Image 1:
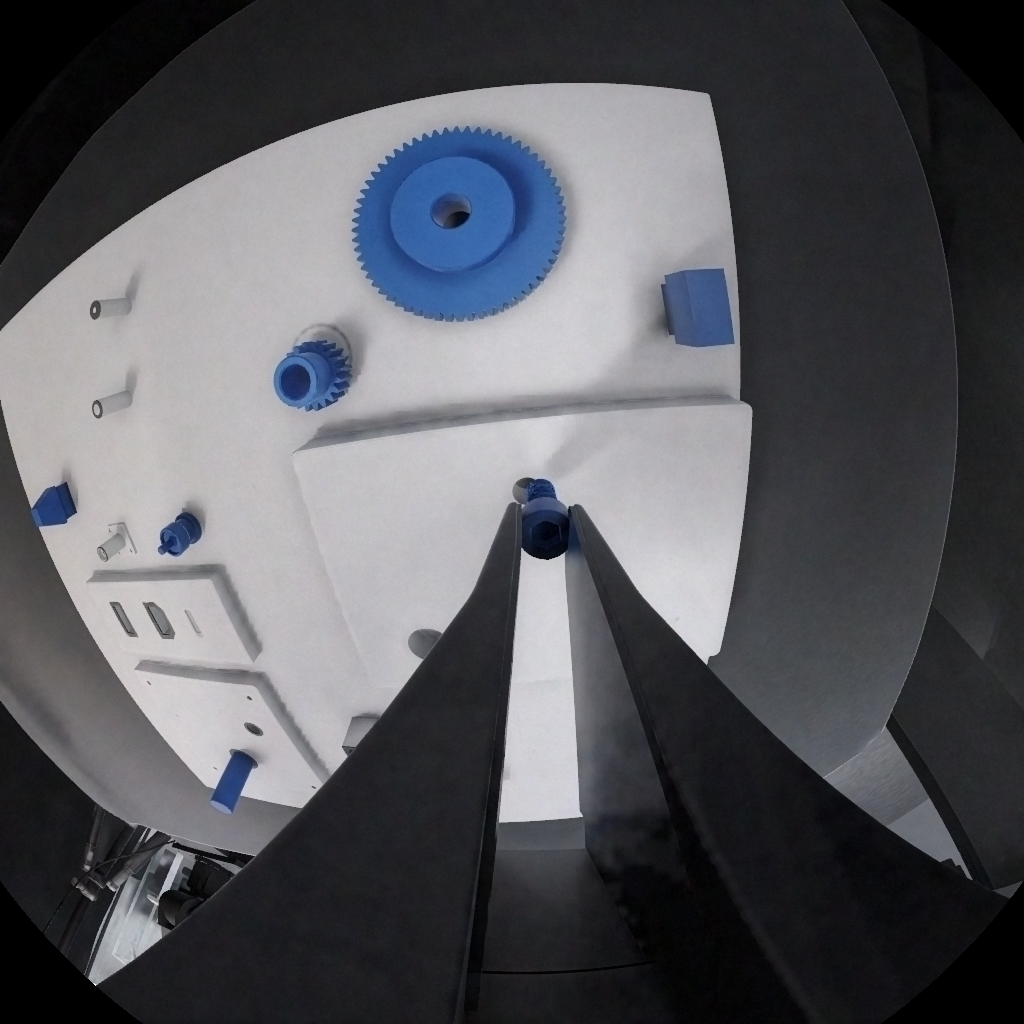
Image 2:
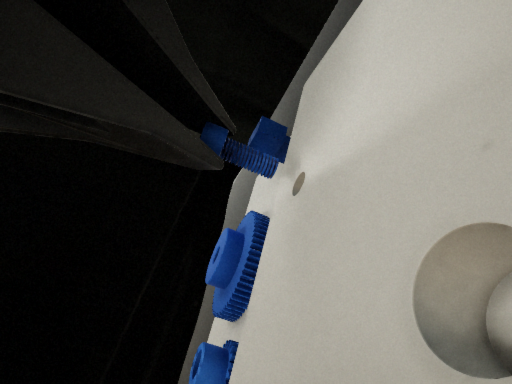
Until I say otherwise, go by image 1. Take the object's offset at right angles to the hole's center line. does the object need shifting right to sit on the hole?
no
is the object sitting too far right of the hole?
yes
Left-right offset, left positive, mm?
-3.8 mm
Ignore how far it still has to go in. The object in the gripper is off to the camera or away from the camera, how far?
To the camera, 3.2 mm.
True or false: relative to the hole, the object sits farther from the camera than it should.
False
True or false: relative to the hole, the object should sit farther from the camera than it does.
True
